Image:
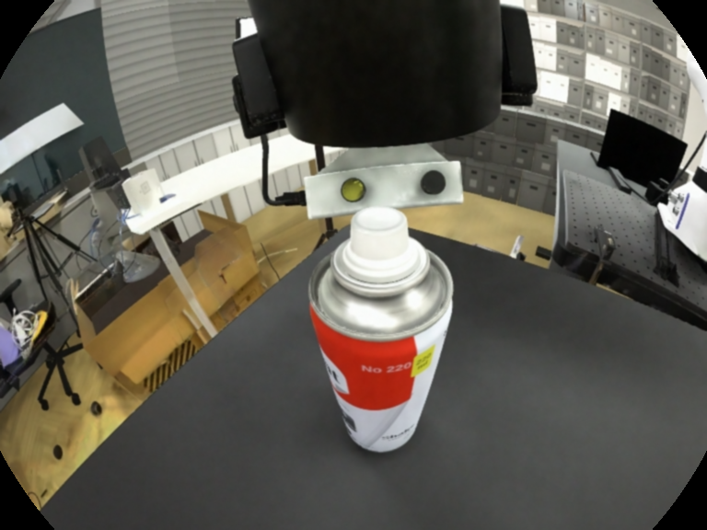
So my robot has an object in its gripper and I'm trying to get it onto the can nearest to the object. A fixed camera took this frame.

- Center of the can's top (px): (379, 217)
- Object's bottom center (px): (391, 101)
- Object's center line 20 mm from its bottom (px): (379, 25)
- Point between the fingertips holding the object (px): (387, 47)
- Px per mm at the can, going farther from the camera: 1.6
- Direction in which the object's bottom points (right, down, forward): [0.18, 0.62, 0.76]
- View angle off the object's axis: 72.6 degrees
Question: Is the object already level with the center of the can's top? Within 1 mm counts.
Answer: No
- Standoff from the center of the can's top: 33.1 mm
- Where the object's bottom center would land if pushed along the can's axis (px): (394, 215)
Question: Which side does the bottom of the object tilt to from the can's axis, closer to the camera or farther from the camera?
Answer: Farther
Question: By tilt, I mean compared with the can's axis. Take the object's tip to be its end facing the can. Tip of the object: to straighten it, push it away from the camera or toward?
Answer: Toward
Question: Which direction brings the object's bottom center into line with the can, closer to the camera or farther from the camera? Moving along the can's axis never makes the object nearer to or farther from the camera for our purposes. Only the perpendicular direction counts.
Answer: Closer
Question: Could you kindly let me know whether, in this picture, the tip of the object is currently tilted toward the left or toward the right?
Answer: The tip is tilted toward the right.
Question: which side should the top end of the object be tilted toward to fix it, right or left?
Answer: right
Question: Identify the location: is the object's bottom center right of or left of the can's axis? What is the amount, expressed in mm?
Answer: Right, 4.6 mm
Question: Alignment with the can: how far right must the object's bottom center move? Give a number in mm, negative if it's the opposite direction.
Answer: -4.6
